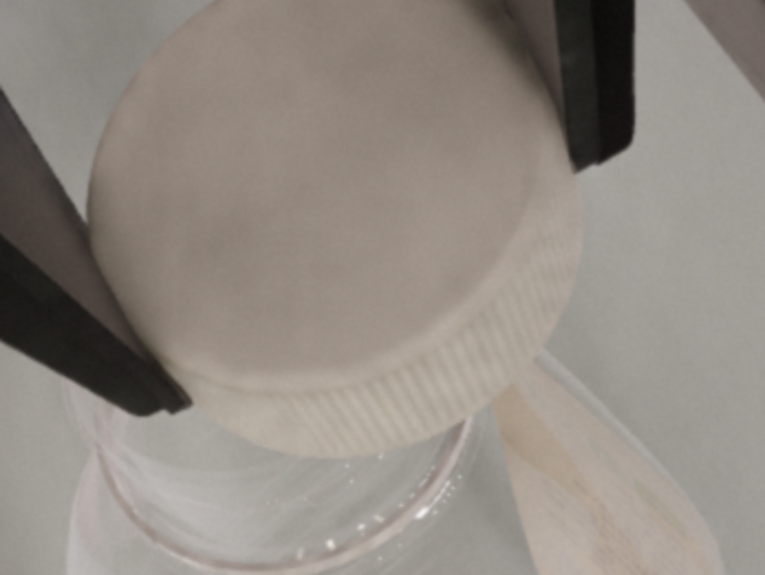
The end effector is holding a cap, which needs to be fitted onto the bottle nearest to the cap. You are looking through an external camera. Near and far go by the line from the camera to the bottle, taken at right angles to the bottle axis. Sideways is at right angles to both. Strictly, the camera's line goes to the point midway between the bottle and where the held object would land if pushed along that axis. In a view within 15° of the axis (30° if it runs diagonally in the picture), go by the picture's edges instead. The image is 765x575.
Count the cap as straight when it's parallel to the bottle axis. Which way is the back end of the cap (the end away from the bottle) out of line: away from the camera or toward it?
Toward it
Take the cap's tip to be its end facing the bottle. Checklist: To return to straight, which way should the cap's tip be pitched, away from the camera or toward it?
The tip should be pitched 5° toward the camera.
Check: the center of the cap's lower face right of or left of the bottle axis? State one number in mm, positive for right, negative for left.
+13.2
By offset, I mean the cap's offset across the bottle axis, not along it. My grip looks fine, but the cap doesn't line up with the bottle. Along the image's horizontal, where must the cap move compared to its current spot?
To the left of it.
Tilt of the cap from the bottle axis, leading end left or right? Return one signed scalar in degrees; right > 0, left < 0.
+4
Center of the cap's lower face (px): (355, 246)
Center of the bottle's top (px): (236, 314)
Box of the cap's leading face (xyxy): [146, 52, 581, 458]
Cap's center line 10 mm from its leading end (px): (326, 193)
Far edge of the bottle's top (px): (179, 181)
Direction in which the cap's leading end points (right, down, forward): [0.29, 0.30, 0.91]
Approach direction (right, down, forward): [0.24, 0.40, 0.88]
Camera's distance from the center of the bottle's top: 14.6 cm
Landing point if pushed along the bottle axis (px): (366, 274)
